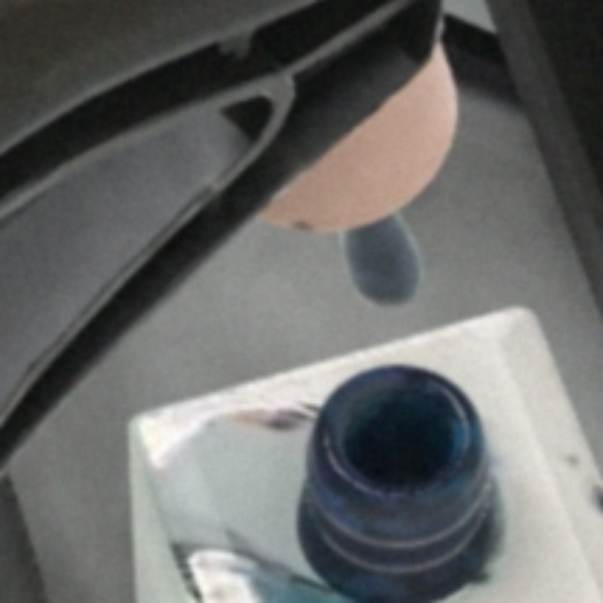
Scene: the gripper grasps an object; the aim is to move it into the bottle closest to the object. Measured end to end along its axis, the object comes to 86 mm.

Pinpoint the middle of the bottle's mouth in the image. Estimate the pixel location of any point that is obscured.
[398, 433]
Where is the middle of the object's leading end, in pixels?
[391, 284]
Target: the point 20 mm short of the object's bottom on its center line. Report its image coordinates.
[342, 152]
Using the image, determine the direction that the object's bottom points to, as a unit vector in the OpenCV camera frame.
[0.07, 0.37, 0.93]
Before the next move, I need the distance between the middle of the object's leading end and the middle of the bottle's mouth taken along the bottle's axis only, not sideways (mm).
24 mm
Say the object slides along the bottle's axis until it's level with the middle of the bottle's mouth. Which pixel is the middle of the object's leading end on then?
[387, 467]
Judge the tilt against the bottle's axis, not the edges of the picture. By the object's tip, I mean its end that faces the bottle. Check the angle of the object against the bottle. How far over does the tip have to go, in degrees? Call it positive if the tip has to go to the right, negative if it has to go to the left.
-8.9°
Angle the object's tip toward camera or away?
toward
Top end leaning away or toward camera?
toward
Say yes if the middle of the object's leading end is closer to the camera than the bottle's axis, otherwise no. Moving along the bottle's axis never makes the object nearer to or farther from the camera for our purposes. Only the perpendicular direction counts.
yes
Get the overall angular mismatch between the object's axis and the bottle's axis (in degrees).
10.9 deg
